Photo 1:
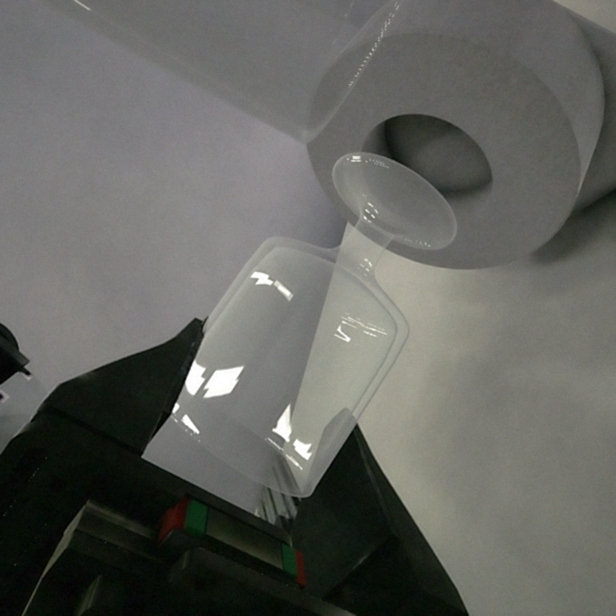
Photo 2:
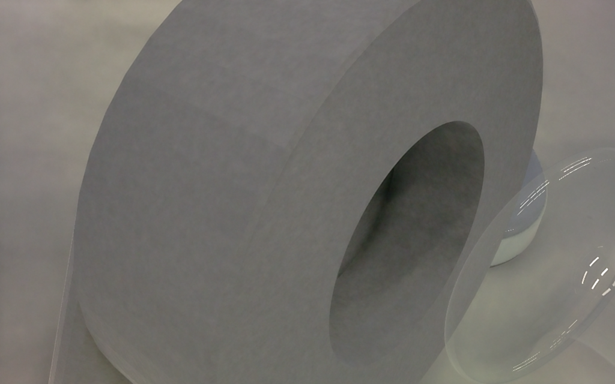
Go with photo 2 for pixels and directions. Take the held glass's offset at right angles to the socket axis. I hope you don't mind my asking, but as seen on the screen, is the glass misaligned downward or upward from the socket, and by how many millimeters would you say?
Upward, 8.6 mm
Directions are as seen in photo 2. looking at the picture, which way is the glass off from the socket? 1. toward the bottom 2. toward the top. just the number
2
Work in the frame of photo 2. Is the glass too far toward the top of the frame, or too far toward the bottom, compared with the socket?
Too far toward the top
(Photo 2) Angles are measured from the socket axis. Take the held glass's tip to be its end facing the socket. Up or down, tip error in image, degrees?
Up 9°
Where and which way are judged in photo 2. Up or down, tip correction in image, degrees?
Down 9°
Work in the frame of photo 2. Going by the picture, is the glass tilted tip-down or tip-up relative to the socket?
tip-up
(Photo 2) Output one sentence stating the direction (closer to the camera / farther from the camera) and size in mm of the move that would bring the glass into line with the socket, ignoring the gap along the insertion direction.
Move it 2.7 mm closer to the camera.
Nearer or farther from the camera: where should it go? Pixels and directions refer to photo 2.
nearer
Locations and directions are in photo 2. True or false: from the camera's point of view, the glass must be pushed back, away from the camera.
False
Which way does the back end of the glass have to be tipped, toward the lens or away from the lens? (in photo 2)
Away from the lens
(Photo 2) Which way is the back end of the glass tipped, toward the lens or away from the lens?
Toward the lens
